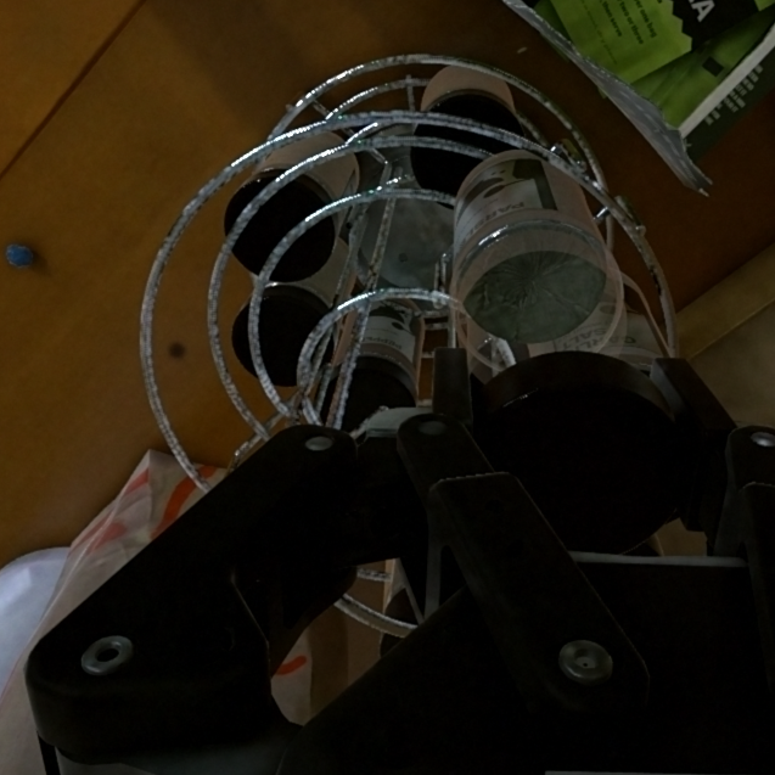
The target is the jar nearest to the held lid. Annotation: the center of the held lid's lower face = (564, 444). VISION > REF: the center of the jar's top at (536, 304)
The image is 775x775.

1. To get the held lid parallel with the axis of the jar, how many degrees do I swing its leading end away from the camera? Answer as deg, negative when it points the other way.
1
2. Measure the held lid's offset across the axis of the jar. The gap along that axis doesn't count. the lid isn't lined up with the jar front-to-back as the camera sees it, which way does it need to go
forward, toward the camera
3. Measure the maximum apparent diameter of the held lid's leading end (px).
217
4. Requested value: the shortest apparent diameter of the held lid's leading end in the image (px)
174
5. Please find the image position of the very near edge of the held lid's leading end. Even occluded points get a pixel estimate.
(546, 352)
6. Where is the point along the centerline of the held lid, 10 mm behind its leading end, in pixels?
(571, 474)
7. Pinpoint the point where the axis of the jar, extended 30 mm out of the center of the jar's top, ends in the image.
(548, 362)
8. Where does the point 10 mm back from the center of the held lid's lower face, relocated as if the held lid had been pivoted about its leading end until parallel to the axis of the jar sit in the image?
(570, 473)
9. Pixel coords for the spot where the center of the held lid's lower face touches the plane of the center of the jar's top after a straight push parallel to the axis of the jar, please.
(544, 343)
